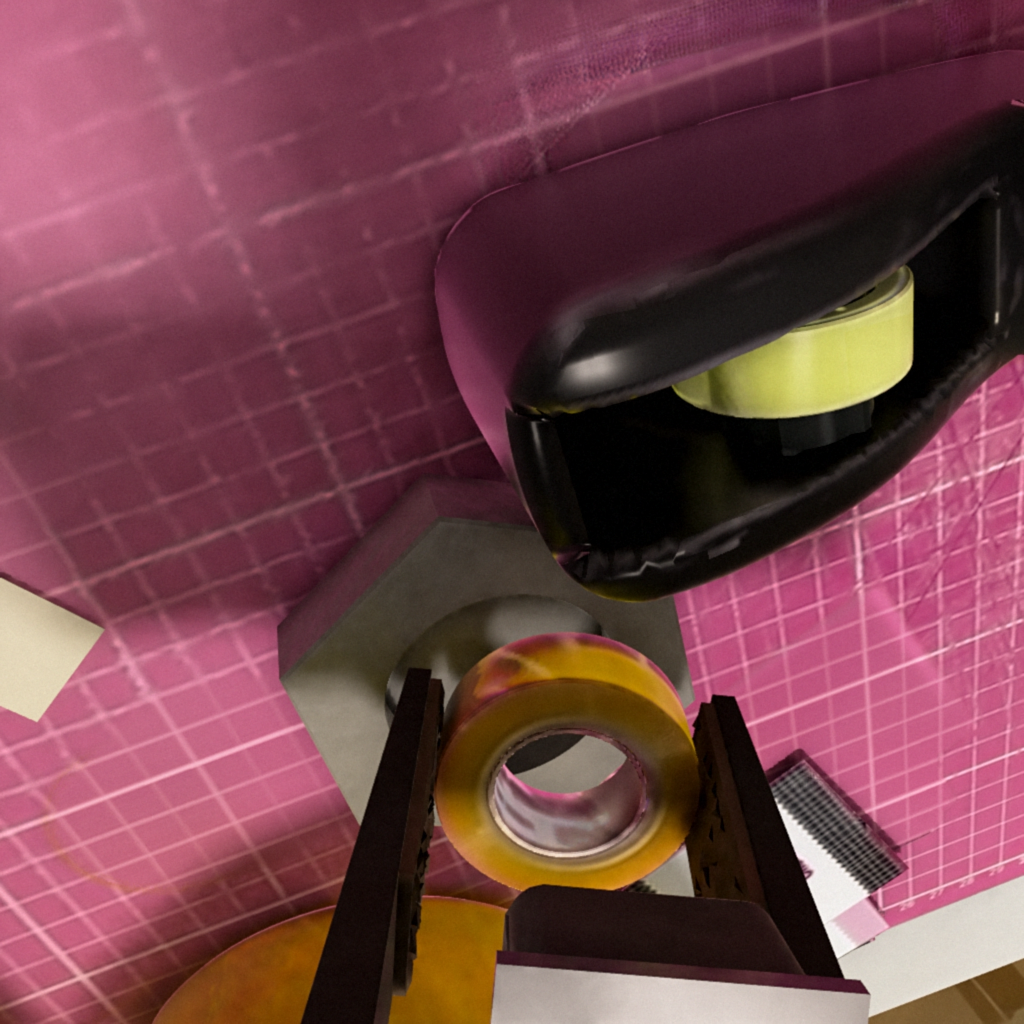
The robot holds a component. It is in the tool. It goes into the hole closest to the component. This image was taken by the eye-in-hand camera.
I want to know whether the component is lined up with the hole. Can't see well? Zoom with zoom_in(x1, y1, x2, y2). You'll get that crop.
zoom_in(220, 400, 800, 980)
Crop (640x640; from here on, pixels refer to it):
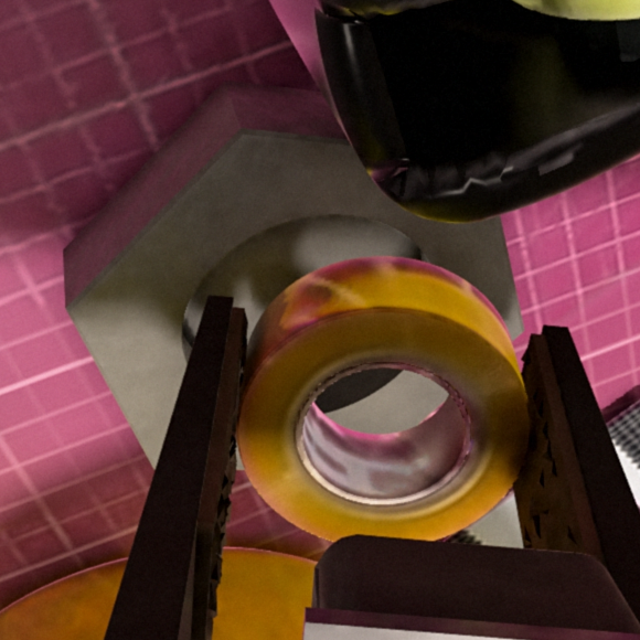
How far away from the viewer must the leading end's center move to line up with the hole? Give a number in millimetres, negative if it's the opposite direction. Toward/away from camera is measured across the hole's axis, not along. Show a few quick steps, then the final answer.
Leading end at (379, 373), hole at (312, 322)
Gap along the axis ≈ 18.1 mm
Pushed straight in, it lands at (351, 303)
Its miss has a component of 4.5 px toward the viewer
Scale that way ≈ 4.1 px/mm
Offset = 4.5 / 4.1 = 1.1 mm
Answer: 1.1
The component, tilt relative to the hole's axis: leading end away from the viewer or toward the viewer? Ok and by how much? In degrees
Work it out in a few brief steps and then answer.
Leading end at (379, 373)
10 mm back along its center line: (382, 411)
If it were straight, that would be at (396, 417)
The difference has a component of 8.9 px toward the viewer
At about 4.31 px/mm, that's 8.9 / 4.31 = 2.1 mm
Its back end leans asin(2.1 / 10) = 12° that way, so its leading end points away from the viewer
Answer: away, 12°
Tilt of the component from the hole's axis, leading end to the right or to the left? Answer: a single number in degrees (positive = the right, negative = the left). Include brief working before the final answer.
Leading end at (379, 373)
10 mm back along its center line: (382, 411)
If it were straight, that would be at (396, 417)
The difference has a component of 12.0 px to the left
At about 6.35 px/mm, that's 12.0 / 6.35 = 1.9 mm
Its back end leans asin(1.9 / 10) = 11° that way, so its leading end points to the right
Answer: 11
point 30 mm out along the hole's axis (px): (355, 448)
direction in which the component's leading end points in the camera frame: [0.01, -0.38, 0.92]
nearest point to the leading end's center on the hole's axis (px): (337, 394)
